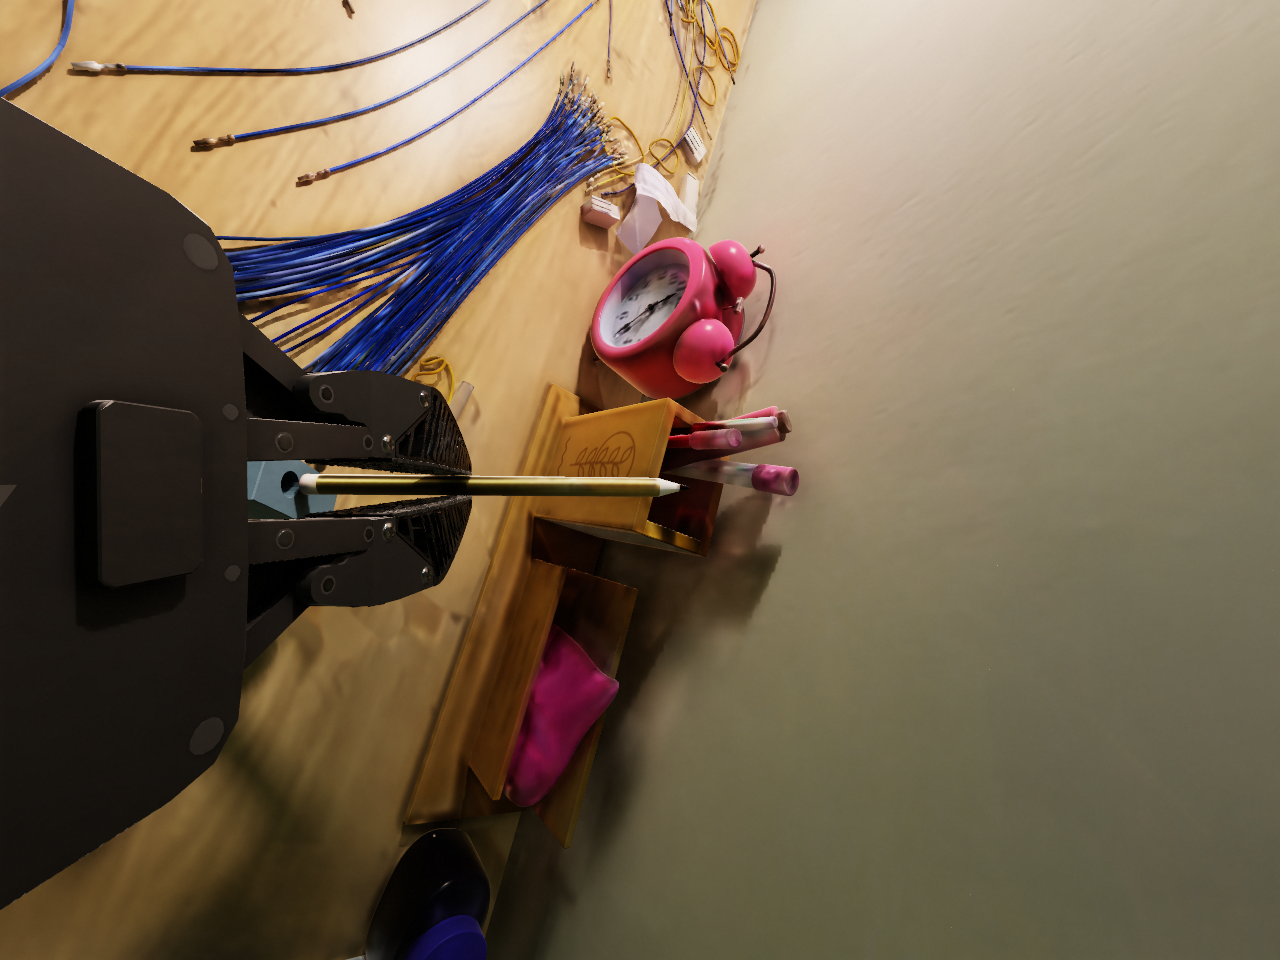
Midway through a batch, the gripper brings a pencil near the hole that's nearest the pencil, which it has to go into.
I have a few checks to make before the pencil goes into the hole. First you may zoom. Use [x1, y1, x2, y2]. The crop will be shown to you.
[240, 430, 370, 560]
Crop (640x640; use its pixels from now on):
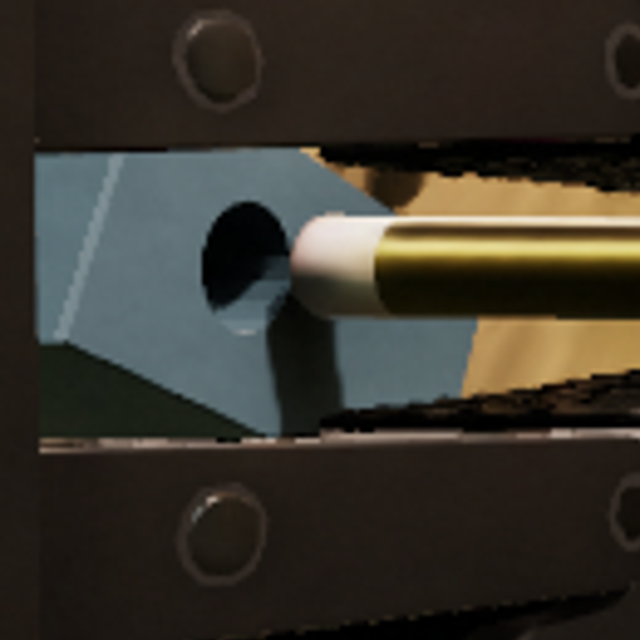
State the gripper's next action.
Move the pencil 5.2 mm nearer to the camera. Then push it straight in.
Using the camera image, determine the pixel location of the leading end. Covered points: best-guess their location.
[314, 266]
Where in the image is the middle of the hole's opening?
[247, 267]
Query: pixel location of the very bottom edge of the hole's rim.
[245, 333]
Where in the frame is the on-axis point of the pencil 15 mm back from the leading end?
[505, 268]
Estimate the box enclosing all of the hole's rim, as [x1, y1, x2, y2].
[201, 202, 291, 332]
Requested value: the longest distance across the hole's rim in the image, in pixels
131
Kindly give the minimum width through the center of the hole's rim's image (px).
89
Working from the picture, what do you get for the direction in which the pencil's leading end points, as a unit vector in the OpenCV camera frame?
[-0.99, -0.01, -0.12]
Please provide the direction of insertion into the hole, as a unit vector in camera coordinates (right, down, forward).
[-0.99, -0.01, -0.10]
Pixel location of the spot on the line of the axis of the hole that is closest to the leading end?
[273, 267]
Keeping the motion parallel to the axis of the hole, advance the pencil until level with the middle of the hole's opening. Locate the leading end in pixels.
[289, 266]
